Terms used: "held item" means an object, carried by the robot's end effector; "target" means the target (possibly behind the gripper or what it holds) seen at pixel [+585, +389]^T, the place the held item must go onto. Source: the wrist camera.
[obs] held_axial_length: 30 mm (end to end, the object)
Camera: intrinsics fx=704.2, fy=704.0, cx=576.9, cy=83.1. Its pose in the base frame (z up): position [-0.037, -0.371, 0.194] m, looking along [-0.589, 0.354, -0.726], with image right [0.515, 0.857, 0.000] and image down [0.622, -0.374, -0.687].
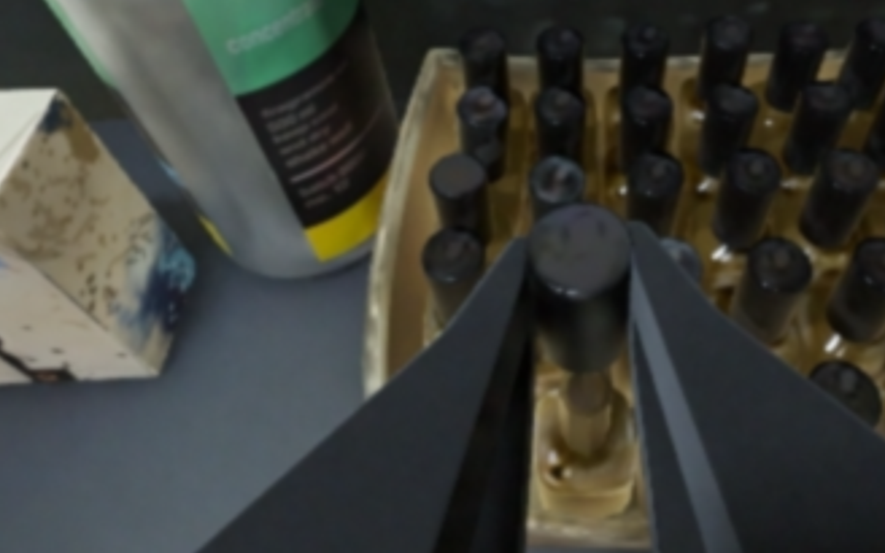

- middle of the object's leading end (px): (584, 330)
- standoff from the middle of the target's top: 3.93 cm

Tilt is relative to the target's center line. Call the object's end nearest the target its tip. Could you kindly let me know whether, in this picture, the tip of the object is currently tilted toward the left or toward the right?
The tip is tilted toward the right.

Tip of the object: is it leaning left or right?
Right.

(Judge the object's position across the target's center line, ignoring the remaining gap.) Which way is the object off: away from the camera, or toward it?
toward
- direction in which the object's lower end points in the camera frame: [0.03, 0.67, 0.74]

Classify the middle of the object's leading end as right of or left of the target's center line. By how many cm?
left, 0.05 cm

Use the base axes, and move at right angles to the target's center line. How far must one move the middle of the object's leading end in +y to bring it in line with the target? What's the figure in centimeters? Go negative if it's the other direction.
0.28
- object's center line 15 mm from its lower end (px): (581, 291)

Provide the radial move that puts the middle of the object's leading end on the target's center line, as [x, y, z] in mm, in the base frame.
[-3.4, 2.8, 0.0]
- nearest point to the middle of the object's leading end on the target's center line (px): (587, 306)

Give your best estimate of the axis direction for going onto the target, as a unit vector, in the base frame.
[0.00, 0.00, -1.00]
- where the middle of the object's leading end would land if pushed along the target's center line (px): (582, 410)
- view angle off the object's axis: 23°

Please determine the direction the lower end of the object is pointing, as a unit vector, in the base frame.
[-0.01, 0.04, -1.00]
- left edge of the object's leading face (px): (538, 329)
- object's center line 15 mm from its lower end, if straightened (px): (584, 288)
